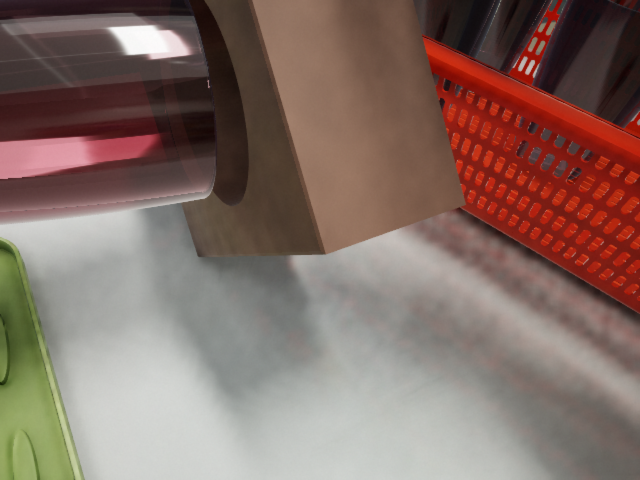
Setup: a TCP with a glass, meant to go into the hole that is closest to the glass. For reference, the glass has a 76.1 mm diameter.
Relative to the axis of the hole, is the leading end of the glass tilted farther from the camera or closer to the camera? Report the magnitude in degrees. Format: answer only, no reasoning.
Closer, 1 degree
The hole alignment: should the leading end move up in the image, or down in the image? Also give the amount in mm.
Down, 4.0 mm
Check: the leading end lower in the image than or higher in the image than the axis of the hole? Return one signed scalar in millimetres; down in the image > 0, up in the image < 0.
-4.0
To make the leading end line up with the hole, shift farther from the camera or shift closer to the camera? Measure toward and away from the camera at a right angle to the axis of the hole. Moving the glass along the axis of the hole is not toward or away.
Closer
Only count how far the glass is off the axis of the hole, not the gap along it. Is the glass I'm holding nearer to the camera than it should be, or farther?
It's farther than it should be.
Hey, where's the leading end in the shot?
x=184, y=95
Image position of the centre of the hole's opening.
x=204, y=103
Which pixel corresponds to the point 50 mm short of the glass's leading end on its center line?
x=30, y=109
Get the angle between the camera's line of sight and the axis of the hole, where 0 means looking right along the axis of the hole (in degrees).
74 degrees
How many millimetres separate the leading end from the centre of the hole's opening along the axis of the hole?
6.1 mm
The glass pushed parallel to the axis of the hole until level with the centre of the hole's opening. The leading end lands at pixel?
x=199, y=93
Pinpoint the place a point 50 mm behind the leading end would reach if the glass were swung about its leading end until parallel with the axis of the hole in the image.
x=33, y=121
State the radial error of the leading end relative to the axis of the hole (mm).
4.8 mm
